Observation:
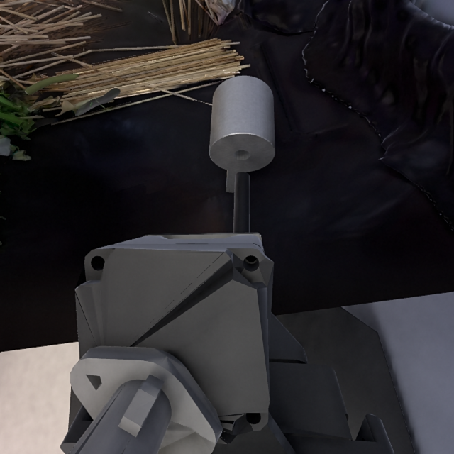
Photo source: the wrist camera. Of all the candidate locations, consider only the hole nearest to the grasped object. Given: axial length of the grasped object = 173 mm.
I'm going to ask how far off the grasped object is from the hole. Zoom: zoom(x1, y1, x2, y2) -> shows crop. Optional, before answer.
zoom(190, 140, 300, 250)
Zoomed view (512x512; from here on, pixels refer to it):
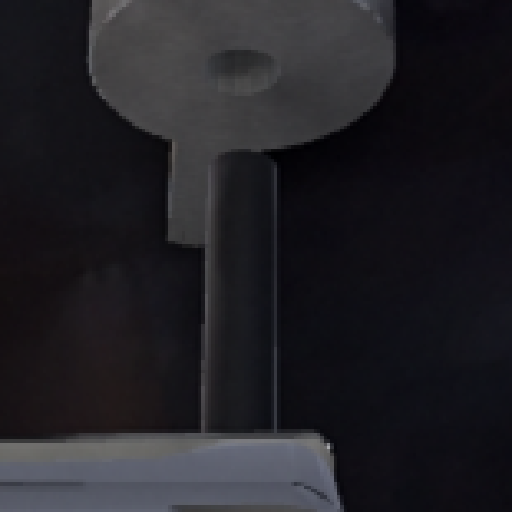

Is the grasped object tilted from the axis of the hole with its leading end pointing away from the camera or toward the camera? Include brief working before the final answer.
If it were straight, the grasped object would be seen about 60° from end-on
It's seen about 56° from end-on
Its rear end leans 60 - 56 = 4° toward the camera, so its leading end points away from the camera
Final answer: Away

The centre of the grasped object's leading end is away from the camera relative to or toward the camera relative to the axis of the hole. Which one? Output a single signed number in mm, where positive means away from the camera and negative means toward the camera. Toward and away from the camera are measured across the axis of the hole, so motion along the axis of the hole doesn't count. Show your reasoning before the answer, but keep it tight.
Leading end at (242, 169), hole at (240, 72)
Gap along the axis ≈ 20.4 mm
Pushed straight in, it lands at (244, 72)
Its miss has a component of 0.0 px toward the camera
Scale that way ≈ 3.17 px/mm
Offset = 0.0 / 3.17 = 0.0 mm
Final answer: 0.0
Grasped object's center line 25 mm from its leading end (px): (240, 291)
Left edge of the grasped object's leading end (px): (208, 168)
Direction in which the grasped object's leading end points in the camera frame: [0.04, -0.92, 0.38]
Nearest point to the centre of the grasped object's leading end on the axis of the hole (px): (238, 169)
